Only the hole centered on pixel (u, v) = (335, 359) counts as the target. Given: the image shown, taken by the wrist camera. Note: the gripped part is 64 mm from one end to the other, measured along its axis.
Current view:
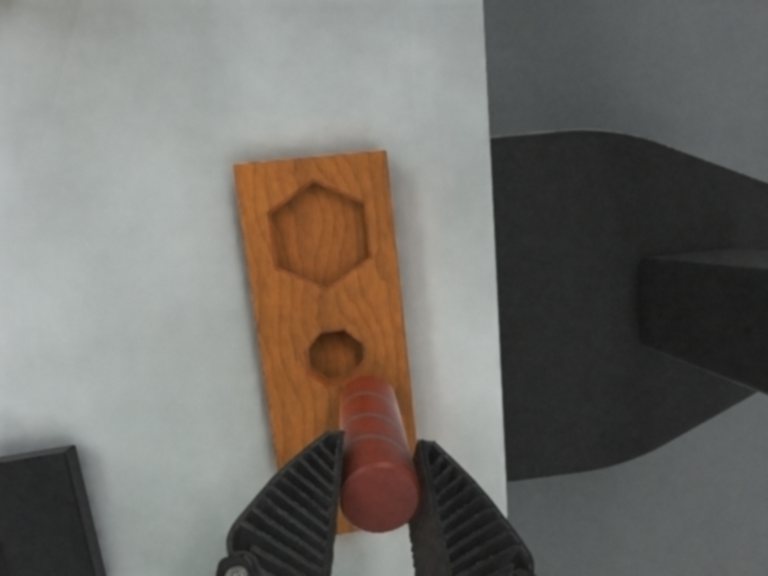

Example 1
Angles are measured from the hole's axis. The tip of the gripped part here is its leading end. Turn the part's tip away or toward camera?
away
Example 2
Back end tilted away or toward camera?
away
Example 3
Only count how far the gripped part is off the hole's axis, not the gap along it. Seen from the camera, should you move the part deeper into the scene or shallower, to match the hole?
Shallower
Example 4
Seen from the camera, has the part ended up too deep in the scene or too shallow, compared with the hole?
Too deep
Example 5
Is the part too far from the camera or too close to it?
Too far from the camera, by 16 mm.
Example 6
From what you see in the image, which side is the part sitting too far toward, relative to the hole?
The right
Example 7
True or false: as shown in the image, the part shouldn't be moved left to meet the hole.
False
